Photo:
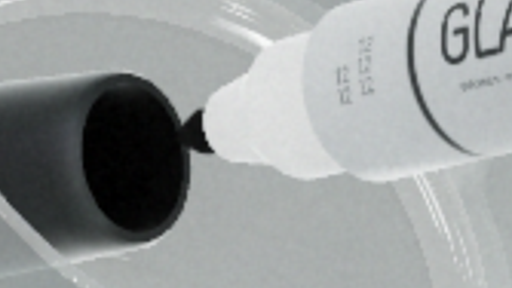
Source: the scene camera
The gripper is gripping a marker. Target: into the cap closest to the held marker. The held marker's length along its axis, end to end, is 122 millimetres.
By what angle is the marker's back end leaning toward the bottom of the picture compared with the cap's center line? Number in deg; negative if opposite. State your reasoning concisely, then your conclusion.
Leading end at (181, 137)
30 mm back along its center line: (415, 80)
If it were straight, that would be at (439, 95)
The difference has a component of 18.6 px toward the top of the picture
At about 11.69 px/mm, that's 18.6 / 11.69 = 1.6 mm
Its back end leans asin(1.6 / 30) = 3° that way, so its leading end points toward the bottom of the picture
Answer: -3
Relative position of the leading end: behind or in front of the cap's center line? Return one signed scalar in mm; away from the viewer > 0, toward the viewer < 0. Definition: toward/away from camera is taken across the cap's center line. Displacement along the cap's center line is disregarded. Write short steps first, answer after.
Leading end at (181, 137), cap at (132, 158)
Gap along the axis ≈ 7.2 mm
Pushed straight in, it lands at (121, 147)
Its miss has a component of 9.1 px toward the viewer
Scale that way ≈ 7.52 px/mm
Offset = 9.1 / 7.52 = 1.2 mm
Answer: -1.2
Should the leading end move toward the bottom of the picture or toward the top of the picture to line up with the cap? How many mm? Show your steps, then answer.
Leading end at (181, 137), cap at (132, 158)
Gap along the axis ≈ 7.2 mm
Pushed straight in, it lands at (121, 147)
Its miss has a component of 12.6 px toward the top of the picture
Scale that way ≈ 11.18 px/mm
Offset = 12.6 / 11.18 = 1.1 mm
Answer: down, 1.1 mm
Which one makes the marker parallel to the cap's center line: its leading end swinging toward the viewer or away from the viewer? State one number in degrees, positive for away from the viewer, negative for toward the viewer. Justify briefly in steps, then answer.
If it were straight, the marker would be seen about 48° from end-on
It's seen about 43° from end-on
Its back end leans 48 - 43 = 5° toward the viewer, so its leading end points away from the viewer
Answer: -5
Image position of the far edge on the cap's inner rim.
(182, 150)
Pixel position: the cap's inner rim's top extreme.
(120, 83)
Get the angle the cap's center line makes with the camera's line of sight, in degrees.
48°
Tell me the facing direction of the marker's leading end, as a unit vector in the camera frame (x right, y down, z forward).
[-0.68, 0.15, 0.71]
